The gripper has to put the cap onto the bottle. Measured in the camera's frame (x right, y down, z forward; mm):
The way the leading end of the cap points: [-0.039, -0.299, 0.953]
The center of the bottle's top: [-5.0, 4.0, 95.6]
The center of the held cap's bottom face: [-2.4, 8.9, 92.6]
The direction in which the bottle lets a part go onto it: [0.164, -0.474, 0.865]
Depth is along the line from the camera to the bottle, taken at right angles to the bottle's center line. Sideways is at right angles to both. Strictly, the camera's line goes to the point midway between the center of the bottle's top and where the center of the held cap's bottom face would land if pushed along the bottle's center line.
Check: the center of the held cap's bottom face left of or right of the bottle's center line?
Right

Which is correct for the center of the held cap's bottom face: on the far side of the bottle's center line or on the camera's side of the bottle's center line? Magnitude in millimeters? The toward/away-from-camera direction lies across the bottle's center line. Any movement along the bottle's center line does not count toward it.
2 mm to the far side

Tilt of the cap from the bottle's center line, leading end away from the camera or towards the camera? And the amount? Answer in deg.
14.5° away

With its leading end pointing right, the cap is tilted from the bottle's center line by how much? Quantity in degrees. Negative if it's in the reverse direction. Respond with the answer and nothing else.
-7.3
